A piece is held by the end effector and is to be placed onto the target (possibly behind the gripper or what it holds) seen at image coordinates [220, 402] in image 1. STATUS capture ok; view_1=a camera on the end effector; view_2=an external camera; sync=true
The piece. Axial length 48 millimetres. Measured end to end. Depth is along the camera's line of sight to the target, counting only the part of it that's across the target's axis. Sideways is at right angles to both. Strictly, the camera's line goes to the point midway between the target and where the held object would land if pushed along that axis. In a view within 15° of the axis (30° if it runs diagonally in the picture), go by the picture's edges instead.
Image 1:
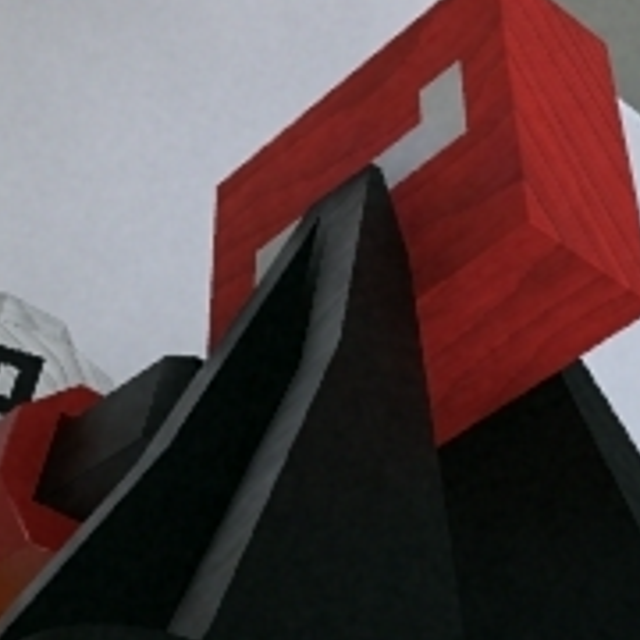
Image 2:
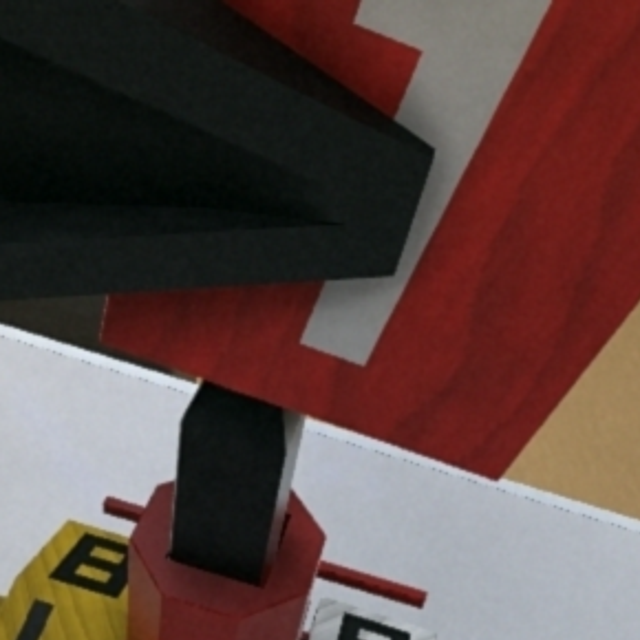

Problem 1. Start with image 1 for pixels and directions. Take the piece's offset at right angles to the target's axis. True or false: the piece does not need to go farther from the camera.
True
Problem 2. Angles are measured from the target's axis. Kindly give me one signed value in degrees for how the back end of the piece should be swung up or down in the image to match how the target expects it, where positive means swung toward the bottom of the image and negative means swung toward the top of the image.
+3.2°
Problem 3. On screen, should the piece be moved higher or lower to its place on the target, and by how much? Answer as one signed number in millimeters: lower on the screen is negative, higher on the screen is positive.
-2.7 mm
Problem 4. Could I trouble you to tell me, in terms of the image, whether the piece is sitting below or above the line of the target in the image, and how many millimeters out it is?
Above, 2.7 mm
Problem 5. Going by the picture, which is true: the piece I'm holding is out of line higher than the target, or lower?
higher
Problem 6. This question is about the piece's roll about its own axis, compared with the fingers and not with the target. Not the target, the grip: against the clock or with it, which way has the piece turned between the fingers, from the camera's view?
against
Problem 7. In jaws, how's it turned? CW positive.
-1.6°
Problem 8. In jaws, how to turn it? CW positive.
+1.6°
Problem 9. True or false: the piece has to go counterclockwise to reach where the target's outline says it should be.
False.
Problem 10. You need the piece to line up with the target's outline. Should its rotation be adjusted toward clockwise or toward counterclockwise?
It should be adjusted toward clockwise.
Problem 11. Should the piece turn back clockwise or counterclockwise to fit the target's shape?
clockwise
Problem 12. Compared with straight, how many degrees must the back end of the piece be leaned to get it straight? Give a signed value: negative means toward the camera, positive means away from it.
-9.5°
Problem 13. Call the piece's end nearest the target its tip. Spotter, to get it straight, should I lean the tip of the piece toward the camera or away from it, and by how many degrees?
Away from the camera, 9.5°
